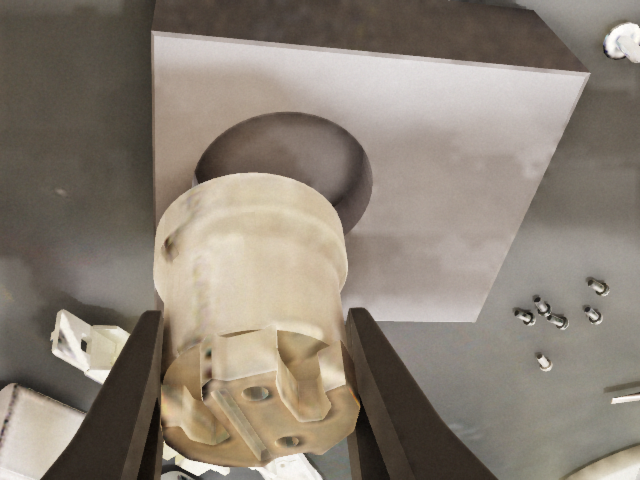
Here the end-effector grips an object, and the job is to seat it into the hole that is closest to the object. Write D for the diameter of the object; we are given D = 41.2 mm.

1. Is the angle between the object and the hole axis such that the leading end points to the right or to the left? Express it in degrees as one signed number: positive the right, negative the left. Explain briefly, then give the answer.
Leading end at (250, 241)
30 mm back along its center line: (256, 356)
If it were straight, that would be at (257, 349)
The difference has a component of 2.9 px to the left
At about 5.4 px/mm, that's 2.9 / 5.4 = 0.5 mm
Its tail end leans asin(0.5 / 30) = 1° that way, so its leading end points to the right
So: +1
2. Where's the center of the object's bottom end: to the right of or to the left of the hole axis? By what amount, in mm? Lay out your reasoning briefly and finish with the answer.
Leading end at (250, 241), hole at (283, 192)
Gap along the axis ≈ 10.8 mm
Pushed straight in, it lands at (248, 211)
Its miss has a component of 36.6 px to the left
Scale that way ≈ 4.37 px/mm
Offset = 36.6 / 4.37 = 8.4 mm
So: Left, 8.4 mm
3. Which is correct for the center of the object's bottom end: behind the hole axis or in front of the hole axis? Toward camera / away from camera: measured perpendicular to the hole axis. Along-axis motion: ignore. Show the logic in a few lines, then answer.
Leading end at (250, 241), hole at (283, 192)
Gap along the axis ≈ 10.8 mm
Pushed straight in, it lands at (248, 211)
Its miss has a component of 15.4 px away from the viewer
Scale that way ≈ 3.42 px/mm
Offset = 15.4 / 3.42 = 4.5 mm
So: Behind
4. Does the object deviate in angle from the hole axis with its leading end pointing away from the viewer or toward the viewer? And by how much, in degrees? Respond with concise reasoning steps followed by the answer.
Leading end at (250, 241)
30 mm back along its center line: (256, 356)
If it were straight, that would be at (257, 349)
The difference has a component of 7.4 px away from the viewer
At about 3.4 px/mm, that's 7.4 / 3.4 = 2.2 mm
Its tail end leans asin(2.2 / 30) = 4° that way, so its leading end points toward the viewer
So: Toward, 4°
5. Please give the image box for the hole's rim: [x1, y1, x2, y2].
[191, 111, 372, 259]
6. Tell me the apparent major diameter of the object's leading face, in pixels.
187 px
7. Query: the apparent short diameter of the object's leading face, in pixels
131 px
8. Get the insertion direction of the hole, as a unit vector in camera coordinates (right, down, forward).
[-0.12, -0.66, 0.74]
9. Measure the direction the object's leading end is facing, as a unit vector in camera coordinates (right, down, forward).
[-0.11, -0.72, 0.69]
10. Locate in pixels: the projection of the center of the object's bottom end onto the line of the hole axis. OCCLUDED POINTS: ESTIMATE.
(287, 222)
